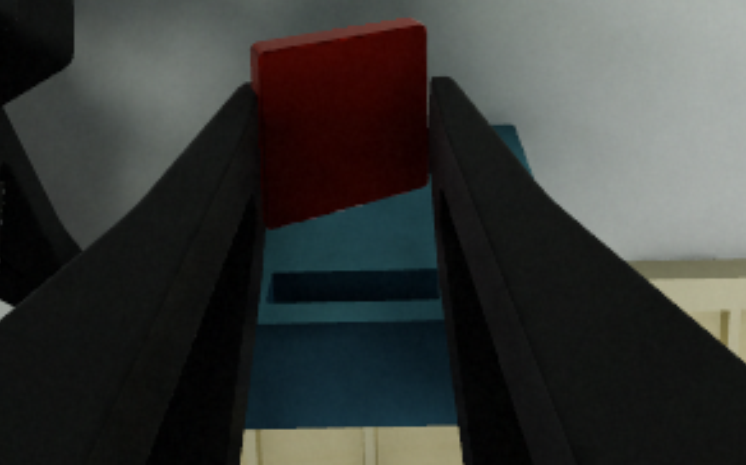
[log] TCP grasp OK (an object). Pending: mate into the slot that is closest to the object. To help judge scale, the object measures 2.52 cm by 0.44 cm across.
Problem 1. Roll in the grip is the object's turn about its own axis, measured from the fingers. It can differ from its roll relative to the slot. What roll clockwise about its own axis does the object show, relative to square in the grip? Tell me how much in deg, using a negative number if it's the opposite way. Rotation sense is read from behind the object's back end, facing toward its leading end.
-24
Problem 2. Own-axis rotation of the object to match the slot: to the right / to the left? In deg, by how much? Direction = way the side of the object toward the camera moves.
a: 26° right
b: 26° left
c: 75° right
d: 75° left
b
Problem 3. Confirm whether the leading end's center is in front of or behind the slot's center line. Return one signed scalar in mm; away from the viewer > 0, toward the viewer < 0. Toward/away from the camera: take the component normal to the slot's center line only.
-11.1
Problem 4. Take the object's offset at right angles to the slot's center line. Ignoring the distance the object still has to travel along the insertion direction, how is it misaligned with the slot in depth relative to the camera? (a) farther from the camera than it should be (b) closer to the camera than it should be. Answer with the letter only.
b
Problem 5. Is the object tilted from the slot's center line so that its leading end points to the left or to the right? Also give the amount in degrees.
1° left
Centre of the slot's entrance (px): (353, 285)
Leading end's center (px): (346, 201)
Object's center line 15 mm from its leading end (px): (343, 102)
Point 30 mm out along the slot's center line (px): (346, 115)
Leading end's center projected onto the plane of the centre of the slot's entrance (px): (352, 338)
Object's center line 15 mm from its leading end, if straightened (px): (342, 104)
